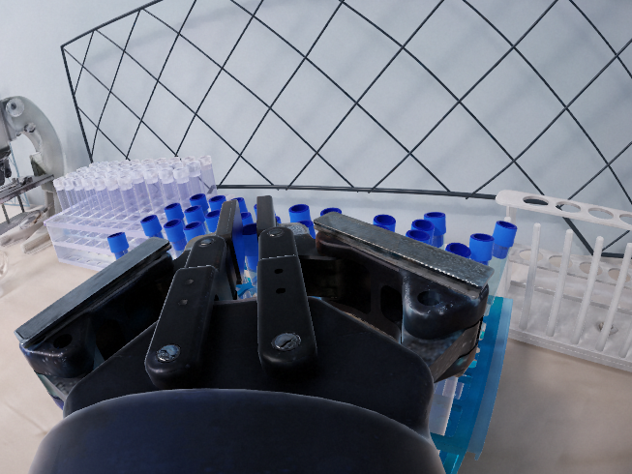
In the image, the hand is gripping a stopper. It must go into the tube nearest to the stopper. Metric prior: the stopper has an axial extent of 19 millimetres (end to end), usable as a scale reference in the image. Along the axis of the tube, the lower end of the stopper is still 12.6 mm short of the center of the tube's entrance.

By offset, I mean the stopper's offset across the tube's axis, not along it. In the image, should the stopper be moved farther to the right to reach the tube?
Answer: No
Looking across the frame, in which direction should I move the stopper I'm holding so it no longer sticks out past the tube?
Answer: To the left.
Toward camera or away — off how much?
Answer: 4 mm away from the camera.
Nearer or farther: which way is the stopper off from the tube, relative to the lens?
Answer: Farther
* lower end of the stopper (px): [259, 265]
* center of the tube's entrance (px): [255, 294]
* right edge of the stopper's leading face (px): [269, 263]
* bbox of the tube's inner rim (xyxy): [245, 288, 265, 300]
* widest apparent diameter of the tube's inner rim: 21 px
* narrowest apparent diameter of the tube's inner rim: 11 px
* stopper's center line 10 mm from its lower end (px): [255, 246]
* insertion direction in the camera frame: [0.13, 0.91, 0.39]
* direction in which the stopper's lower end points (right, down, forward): [0.15, 0.92, 0.37]
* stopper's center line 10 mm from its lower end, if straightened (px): [255, 246]
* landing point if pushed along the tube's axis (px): [263, 287]
